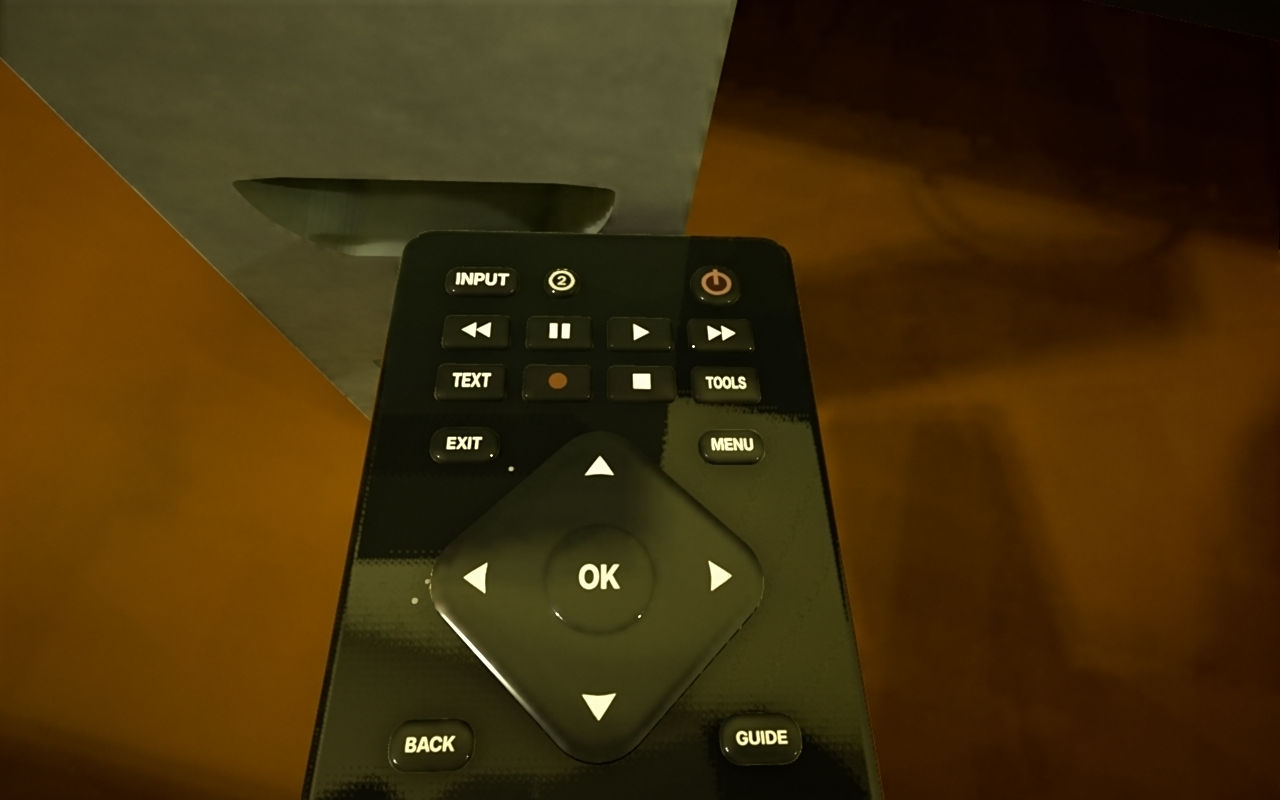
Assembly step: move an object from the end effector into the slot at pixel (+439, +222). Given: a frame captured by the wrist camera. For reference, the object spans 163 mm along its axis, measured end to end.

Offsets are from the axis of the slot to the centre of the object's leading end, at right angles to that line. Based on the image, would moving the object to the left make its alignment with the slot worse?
No
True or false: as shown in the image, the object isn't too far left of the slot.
True
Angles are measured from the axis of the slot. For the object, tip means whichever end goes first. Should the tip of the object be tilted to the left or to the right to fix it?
The tip should be tilted to the left.
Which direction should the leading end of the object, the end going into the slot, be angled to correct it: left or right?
left
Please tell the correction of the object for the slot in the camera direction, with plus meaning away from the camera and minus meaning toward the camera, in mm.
+6 mm
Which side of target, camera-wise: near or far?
Near.
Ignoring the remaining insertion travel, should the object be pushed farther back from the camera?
Yes.
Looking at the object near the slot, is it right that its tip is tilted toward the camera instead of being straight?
No
